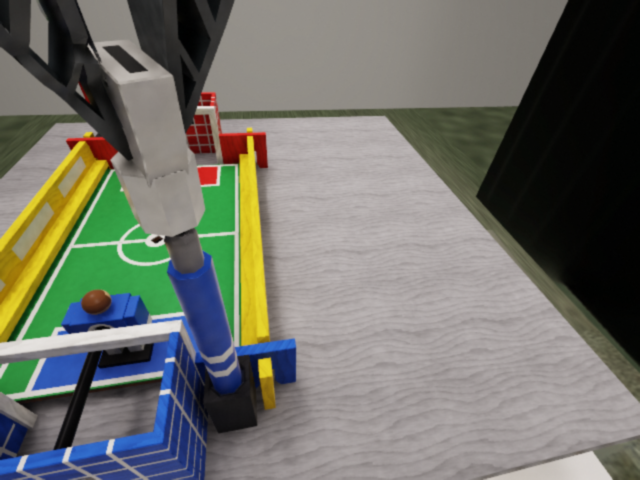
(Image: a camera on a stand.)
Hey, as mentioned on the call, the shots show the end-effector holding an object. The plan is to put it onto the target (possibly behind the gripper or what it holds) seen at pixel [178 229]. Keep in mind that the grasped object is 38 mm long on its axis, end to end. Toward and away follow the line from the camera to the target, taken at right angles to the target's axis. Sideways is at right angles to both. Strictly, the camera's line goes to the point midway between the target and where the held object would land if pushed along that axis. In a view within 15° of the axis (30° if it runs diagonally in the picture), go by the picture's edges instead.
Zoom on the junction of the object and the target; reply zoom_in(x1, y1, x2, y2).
zoom_in(60, 120, 230, 290)
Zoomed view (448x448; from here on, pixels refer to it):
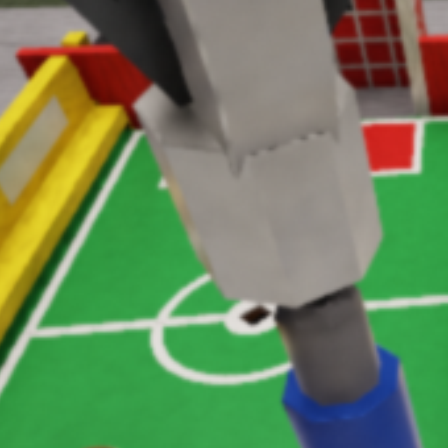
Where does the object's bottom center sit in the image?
(294, 249)
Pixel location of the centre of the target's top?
(313, 289)
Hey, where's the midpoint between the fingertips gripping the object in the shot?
(241, 76)
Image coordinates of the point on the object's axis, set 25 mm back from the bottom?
(223, 17)
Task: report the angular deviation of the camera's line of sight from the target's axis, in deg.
52 degrees
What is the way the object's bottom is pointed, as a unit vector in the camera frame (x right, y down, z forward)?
[-0.12, 0.68, 0.72]
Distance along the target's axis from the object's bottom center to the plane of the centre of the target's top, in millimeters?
2.4 mm
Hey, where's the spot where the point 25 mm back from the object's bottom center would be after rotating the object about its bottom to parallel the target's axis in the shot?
(212, 5)
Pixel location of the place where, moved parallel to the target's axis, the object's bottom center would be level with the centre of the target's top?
(300, 267)
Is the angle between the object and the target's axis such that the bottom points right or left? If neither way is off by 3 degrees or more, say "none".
none
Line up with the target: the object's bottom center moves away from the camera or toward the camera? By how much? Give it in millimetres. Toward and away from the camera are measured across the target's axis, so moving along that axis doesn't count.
Toward, 4.0 mm
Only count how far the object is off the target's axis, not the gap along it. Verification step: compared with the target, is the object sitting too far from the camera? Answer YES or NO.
YES
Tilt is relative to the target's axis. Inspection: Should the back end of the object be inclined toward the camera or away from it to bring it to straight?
The back end should be inclined 5° away from the camera.
